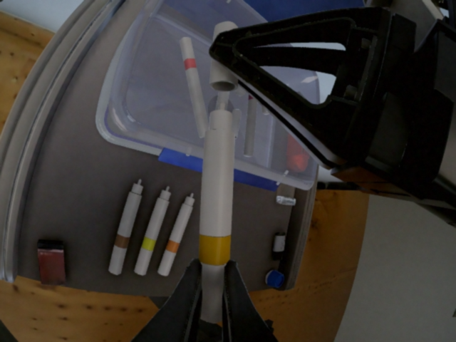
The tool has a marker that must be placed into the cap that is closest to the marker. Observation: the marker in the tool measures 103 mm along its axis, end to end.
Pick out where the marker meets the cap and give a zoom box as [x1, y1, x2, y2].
[180, 60, 330, 210]
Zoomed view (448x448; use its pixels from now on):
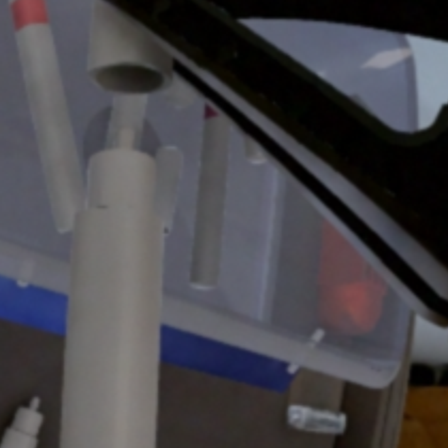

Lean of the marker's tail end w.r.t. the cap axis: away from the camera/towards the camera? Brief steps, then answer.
If it were straight, the marker would be seen about 70° from end-on
It's seen about 65° from end-on
Its tail end leans 70 - 65 = 5° towards the camera, so its leading end points away from the camera
Answer: towards

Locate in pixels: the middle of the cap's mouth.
(129,79)

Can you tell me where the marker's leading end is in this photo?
(124,125)

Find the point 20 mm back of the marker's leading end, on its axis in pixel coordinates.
(117,247)

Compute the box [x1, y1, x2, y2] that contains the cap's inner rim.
[95, 64, 164, 92]

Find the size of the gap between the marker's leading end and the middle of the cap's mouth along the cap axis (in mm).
8.0

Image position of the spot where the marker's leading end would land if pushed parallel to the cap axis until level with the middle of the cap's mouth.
(127,79)
